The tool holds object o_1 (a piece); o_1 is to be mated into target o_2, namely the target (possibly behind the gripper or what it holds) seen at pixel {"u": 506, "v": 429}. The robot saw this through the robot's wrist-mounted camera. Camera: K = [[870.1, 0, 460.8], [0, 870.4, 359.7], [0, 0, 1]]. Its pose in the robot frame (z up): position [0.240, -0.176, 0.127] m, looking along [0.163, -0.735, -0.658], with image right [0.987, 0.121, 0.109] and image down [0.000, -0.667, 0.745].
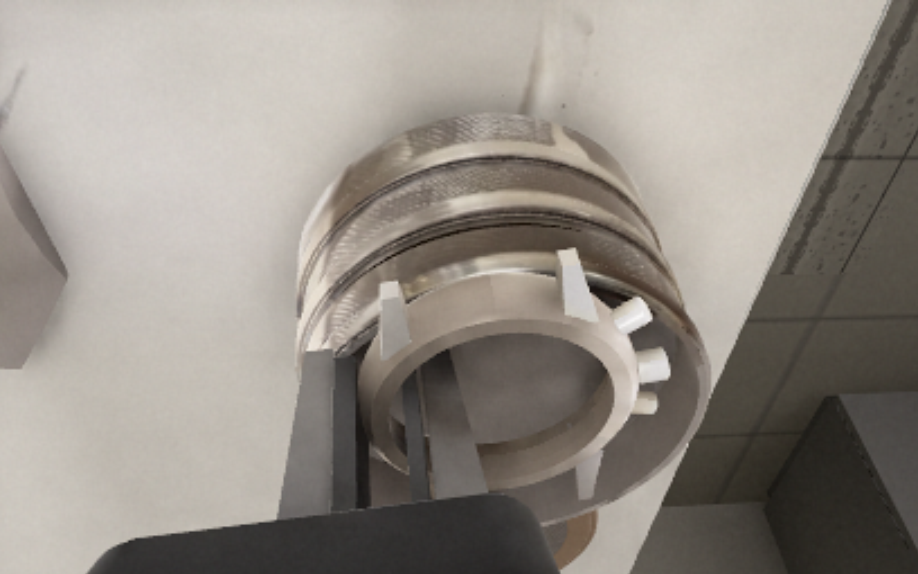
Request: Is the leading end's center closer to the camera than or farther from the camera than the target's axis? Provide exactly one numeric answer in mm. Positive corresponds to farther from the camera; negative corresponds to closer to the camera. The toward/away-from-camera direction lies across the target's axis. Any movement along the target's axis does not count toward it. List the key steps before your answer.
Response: Leading end at [493, 368], target at [506, 429]
Gap along the axis ≈ 1.7 mm
Pushed straight in, it lands at [492, 359]
Its miss has a component of 71.2 px closer to the camera
Scale that way ≈ 3.94 px/mm
Offset = 71.2 / 3.94 = 18.1 mm
Answer: -18.1

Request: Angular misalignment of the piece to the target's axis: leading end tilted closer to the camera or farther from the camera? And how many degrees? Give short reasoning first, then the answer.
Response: If it were straight, the piece would be seen about 50° from end-on
It's seen about 48° from end-on
Its rear end leans 50 - 48 = 2° closer to the camera, so its leading end points farther from the camera
Answer: 2° farther

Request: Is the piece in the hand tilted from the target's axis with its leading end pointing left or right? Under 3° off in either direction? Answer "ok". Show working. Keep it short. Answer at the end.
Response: Leading end at [493, 368]
10 mm back along its center line: [503, 420]
If it were straight, that would be at [503, 421]
The difference has a component of 0.6 px right
At about 7.1 px/mm, that's 0.6 / 7.1 = 0.1 mm
Its rear end leans asin(0.1 / 10) = 1° that way, so its leading end points left
Answer: ok

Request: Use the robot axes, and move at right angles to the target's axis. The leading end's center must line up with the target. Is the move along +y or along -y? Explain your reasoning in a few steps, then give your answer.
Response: Move right ≈ 0.3 mm, along [0.96, 0.26, 0.00]
Move farther from the camera ≈ 18.1 mm, along [0.26, -0.96, 0.00]
y: 0.3 × 0.26 + 18.1 × -0.96 = -17.3 mm
Answer: -y

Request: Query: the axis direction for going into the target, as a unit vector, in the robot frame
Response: [0.00, 0.00, -1.00]

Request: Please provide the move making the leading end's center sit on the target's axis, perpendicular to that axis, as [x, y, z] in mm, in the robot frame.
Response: [5.0, -17.3, 0.0]

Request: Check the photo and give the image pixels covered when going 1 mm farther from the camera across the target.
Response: 3.6
